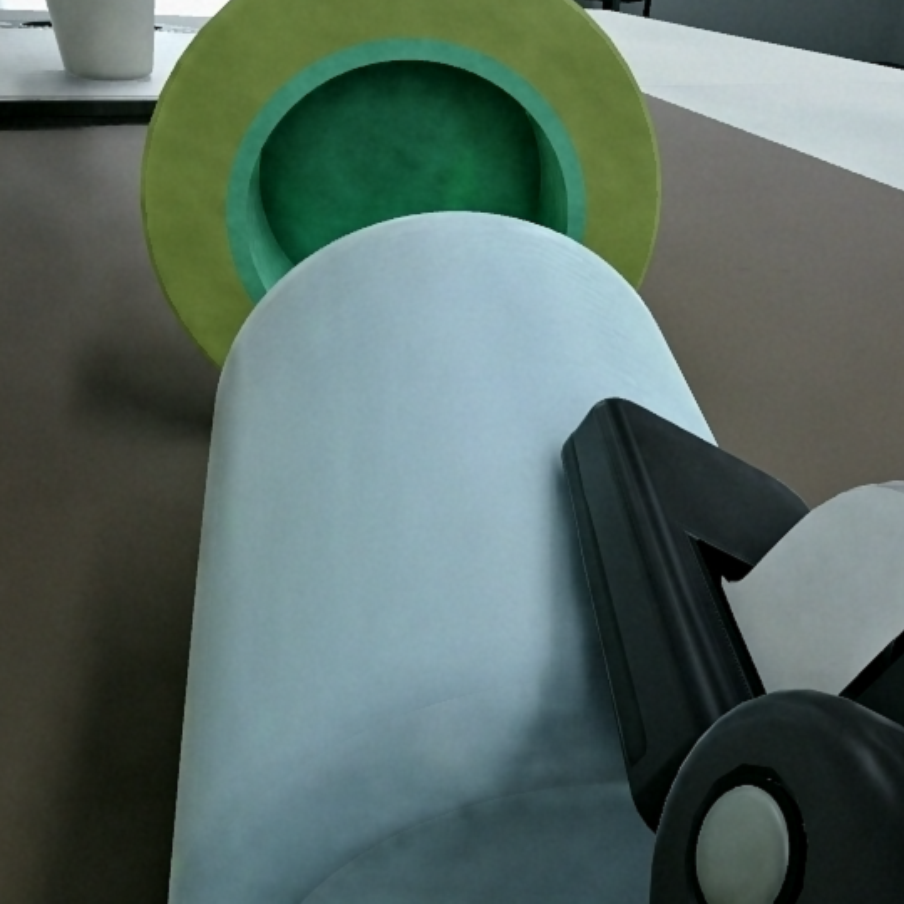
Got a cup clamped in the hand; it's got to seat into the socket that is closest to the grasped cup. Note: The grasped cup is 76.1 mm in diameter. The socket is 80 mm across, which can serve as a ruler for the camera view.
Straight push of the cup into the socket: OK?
No. Tilt the cup's back end 5° to the far side, pivoting on its leading end. Shift the cup 6 mm to the near side. Then push it straight in.
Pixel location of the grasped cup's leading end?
(450, 436)
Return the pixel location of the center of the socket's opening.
(410, 228)
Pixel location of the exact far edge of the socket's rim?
(436, 365)
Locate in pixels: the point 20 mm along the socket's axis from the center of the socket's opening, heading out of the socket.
(416, 259)
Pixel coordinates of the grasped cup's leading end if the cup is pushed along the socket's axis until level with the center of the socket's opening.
(415, 250)
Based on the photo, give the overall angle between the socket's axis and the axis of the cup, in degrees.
5
